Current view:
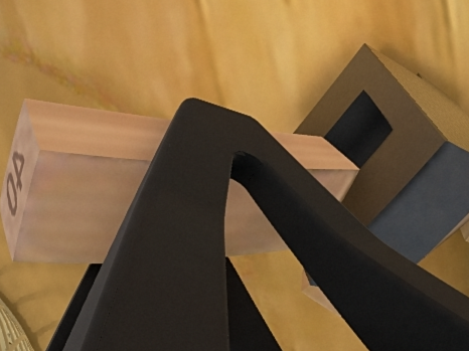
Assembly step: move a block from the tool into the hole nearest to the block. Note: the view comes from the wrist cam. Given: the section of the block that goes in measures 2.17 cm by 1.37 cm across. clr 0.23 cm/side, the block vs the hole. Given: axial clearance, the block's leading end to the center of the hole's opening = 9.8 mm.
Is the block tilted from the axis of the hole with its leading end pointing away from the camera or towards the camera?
away

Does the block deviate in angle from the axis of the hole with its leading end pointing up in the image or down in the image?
up

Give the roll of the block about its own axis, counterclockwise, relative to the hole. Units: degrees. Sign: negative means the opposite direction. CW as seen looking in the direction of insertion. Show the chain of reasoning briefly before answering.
Across its leading end, its midline runs from (298, 227) to (340, 152)
Matched to the hole, that would run from (294, 222) to (345, 157)
So it's rolled about 10° counterclockwise
Final answer: 10

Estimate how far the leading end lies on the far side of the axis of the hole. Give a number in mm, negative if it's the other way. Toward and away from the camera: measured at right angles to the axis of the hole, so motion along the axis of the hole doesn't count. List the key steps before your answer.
Leading end at (319, 191), hole at (345, 146)
Gap along the axis ≈ 9.8 mm
Pushed straight in, it lands at (349, 202)
Its miss has a component of 24.8 px towards the camera
Scale that way ≈ 2.68 px/mm
Offset = 24.8 / 2.68 = 9.3 mm
Final answer: -9.3

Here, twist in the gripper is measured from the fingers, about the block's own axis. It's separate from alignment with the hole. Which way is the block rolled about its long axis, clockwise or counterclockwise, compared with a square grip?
counterclockwise

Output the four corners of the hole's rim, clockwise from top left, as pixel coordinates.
(363, 88), (394, 129), (325, 206), (304, 160)

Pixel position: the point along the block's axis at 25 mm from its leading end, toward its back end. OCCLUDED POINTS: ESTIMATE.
(231, 192)

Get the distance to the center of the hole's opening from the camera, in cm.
12.7 cm

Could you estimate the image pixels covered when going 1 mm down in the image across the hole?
3.9

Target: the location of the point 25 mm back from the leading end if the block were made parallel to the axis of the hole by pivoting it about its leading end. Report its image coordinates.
(226, 157)

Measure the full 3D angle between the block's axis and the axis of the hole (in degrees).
18
